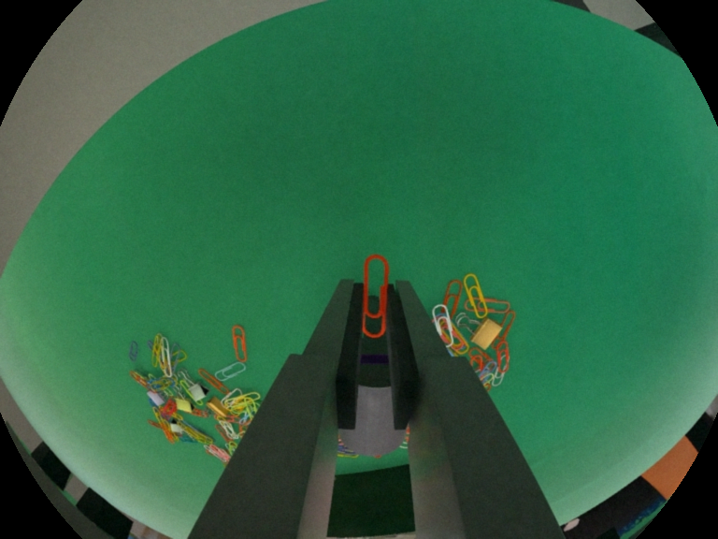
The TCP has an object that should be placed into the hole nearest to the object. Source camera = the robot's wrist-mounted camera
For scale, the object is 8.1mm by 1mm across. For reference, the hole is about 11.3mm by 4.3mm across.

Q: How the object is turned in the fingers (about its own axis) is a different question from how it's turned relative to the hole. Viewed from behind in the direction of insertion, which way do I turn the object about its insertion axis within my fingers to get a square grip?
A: Anticlockwise

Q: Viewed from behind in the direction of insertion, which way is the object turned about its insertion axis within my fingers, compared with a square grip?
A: Clockwise

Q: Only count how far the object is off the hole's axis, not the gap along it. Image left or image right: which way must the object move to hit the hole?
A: Image right

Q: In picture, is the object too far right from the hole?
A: No

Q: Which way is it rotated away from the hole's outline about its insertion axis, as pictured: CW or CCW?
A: CW
